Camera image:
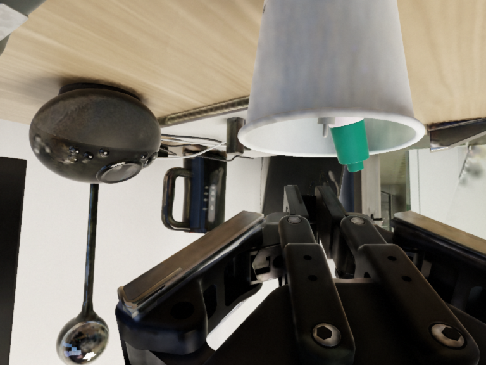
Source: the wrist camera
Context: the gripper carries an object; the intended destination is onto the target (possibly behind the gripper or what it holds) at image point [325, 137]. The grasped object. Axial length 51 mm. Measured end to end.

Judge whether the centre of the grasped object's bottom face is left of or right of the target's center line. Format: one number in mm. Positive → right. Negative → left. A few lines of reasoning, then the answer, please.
Leading end at (305, 195), target at (325, 137)
Gap along the axis ≈ 30.8 mm
Pushed straight on, it lands at (305, 138)
Its miss has a component of 19.3 px left
Scale that way ≈ 1.94 px/mm
Offset = 19.3 / 1.94 = 9.9 mm
Answer: -9.9
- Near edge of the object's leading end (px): (305, 195)
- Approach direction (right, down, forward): [0.02, -1.00, 0.09]
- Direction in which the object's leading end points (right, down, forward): [0.01, -1.00, 0.10]
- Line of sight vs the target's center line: 77°
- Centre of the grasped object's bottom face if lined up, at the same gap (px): (325, 195)
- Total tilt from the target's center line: 1°
